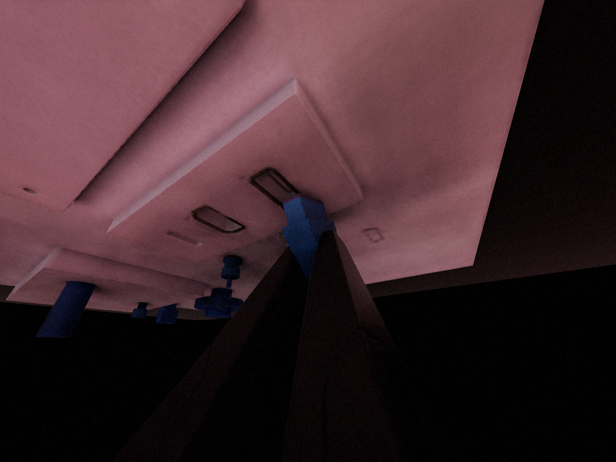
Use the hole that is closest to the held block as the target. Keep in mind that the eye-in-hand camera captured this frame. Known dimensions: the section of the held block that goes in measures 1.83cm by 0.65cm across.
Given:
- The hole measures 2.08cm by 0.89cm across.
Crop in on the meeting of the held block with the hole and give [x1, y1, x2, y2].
[230, 110, 390, 270]
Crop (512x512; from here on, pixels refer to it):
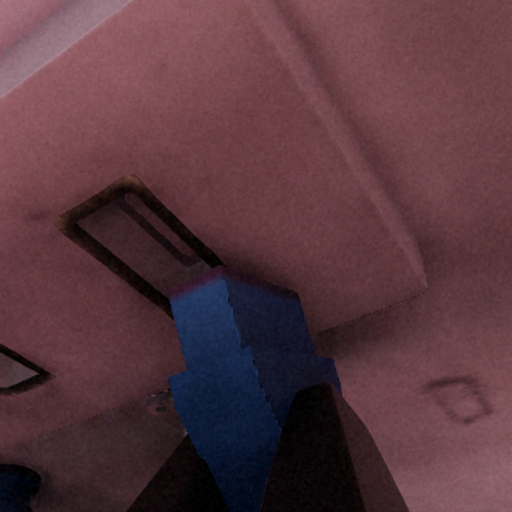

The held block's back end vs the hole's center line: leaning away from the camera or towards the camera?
away

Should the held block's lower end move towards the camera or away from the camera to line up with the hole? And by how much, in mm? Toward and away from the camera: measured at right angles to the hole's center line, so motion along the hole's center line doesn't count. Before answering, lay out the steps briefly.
Leading end at (238, 291), hole at (161, 261)
Gap along the axis ≈ 7.6 mm
Pushed straight in, it lands at (236, 239)
Its miss has a component of 24.0 px towards the camera
Scale that way ≈ 5.86 px/mm
Offset = 24.0 / 5.86 = 4.1 mm
So: away, 4.1 mm

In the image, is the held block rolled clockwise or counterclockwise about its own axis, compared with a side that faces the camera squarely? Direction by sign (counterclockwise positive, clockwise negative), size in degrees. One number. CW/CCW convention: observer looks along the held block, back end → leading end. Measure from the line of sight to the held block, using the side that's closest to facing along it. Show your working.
Across its leading end, its midline runs from (214, 302) to (263, 280)
Square to the camera, that would run from (210, 299) to (267, 283)
So it's rolled about 26° counterclockwise
So: +26

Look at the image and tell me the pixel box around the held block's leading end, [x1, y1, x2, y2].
[166, 264, 298, 311]

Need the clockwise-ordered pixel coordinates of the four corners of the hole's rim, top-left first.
(70, 224), (131, 190), (239, 293), (184, 317)

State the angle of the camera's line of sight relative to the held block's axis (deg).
73°

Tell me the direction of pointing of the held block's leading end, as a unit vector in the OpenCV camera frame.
[-0.26, -0.95, 0.15]

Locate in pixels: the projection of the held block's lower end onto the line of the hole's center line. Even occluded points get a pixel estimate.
(158, 312)

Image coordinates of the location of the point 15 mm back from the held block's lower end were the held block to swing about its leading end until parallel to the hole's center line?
(242, 412)
